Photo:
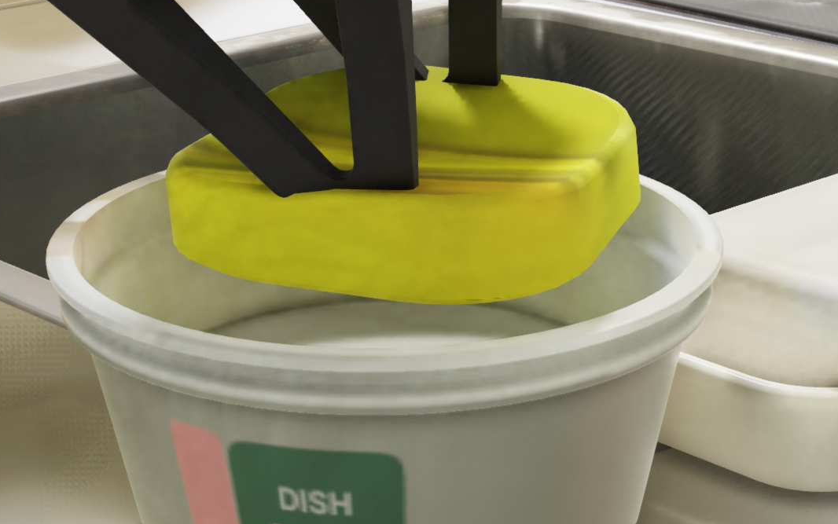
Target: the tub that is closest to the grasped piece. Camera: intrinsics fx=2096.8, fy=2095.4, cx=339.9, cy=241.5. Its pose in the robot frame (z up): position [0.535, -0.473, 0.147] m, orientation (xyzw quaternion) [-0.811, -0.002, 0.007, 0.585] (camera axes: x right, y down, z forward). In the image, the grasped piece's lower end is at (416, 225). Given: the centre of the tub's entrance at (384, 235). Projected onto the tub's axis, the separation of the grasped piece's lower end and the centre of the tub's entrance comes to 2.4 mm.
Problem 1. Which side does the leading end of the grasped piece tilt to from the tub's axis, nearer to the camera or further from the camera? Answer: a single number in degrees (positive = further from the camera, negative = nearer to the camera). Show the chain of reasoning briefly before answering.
Leading end at (416, 225)
10 mm back along its center line: (415, 175)
If it were straight, that would be at (416, 175)
The difference has a component of 0.2 px nearer to the camera
At about 1.51 px/mm, that's 0.2 / 1.51 = 0.1 mm
Its upper end leans asin(0.1 / 10) = 1° that way, so its leading end points further from the camera
Final answer: 1

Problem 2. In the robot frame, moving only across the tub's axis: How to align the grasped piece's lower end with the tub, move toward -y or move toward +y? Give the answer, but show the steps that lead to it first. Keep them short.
Move to the right ≈ -6.1 mm, along [1.00, -0.02, 0.00]
Move further from the camera ≈ 1.1 mm, along [0.02, 1.00, 0.00]
y: -6.1 × -0.02 + 1.1 × 1.0 = 1.2 mm
Final answer: +y

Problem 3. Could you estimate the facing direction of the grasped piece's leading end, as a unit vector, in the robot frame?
[0.02, 0.01, -1.00]

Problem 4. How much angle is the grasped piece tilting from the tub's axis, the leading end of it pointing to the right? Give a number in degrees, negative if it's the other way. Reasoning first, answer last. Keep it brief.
Leading end at (416, 225)
10 mm back along its center line: (415, 175)
If it were straight, that would be at (416, 175)
The difference has a component of 1.1 px to the left
At about 5.28 px/mm, that's 1.1 / 5.28 = 0.2 mm
Its upper end leans asin(0.2 / 10) = 1° that way, so its leading end points to the right
Final answer: 1

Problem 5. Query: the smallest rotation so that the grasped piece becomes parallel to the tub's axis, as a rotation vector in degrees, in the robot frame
[-1, 1, 0]

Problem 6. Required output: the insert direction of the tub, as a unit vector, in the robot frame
[0.00, 0.00, -1.00]

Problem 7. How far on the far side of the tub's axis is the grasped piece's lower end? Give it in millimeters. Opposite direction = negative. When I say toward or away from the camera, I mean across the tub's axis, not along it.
-1.1

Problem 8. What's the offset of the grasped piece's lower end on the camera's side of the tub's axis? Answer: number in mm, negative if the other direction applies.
1.1

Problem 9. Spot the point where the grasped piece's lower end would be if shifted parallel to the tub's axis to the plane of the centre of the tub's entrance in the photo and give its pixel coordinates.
(416, 237)

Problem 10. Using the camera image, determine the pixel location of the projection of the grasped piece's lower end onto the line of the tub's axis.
(384, 224)
